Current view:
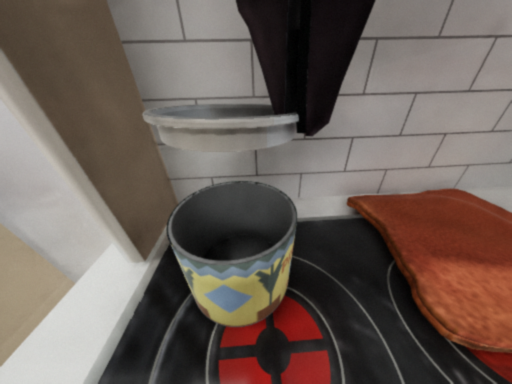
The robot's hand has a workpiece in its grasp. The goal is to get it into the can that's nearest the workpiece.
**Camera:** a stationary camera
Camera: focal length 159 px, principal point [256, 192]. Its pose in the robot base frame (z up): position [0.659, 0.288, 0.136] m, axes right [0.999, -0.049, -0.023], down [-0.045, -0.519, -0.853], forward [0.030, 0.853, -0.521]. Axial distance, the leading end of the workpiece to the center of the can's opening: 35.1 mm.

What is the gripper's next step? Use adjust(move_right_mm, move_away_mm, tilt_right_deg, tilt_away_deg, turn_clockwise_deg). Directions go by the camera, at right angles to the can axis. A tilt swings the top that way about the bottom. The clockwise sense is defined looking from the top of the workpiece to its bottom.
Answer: adjust(-2.6, -12.0, -1, 1, 0)
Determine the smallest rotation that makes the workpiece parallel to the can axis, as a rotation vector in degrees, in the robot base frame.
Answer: [-1, -1, 0]
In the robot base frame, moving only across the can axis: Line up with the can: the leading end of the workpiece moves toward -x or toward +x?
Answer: -x
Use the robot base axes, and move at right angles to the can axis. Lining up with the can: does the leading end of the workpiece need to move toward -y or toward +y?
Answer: -y
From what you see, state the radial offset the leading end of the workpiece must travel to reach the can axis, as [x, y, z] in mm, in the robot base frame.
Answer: [-1.1, -12.3, 0.0]
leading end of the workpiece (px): [231, 132]
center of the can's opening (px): [234, 209]
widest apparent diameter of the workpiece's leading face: 134 px
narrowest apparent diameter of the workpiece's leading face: 30 px
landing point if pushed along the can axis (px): [237, 196]
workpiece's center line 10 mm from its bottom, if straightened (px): [228, 108]
